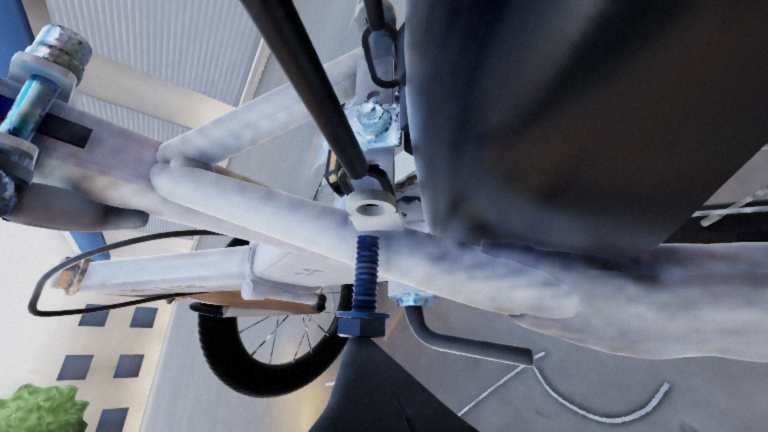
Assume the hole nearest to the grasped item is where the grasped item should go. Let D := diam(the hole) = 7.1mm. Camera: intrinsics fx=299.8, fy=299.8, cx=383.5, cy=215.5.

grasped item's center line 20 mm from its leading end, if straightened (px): (364, 326)
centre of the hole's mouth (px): (371, 210)

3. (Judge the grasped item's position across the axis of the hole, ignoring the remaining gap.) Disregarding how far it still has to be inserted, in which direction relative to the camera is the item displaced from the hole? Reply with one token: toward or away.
away

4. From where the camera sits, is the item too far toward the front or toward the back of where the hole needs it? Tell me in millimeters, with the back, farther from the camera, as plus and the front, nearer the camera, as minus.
+2.3 mm
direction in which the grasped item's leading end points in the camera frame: [0.04, -0.95, 0.32]
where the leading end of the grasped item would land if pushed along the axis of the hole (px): (369, 214)
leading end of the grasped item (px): (368, 238)

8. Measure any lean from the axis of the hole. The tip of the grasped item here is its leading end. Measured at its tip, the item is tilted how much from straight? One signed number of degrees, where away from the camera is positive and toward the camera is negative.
-4.7°

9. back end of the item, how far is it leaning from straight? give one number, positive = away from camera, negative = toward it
+4.7°
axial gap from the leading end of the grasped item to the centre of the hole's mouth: 6.3 mm
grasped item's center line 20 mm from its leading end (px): (363, 326)

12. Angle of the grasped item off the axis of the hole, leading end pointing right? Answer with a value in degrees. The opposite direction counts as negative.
0.8

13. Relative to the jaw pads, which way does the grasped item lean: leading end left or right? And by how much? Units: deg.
left, 8.0 degrees
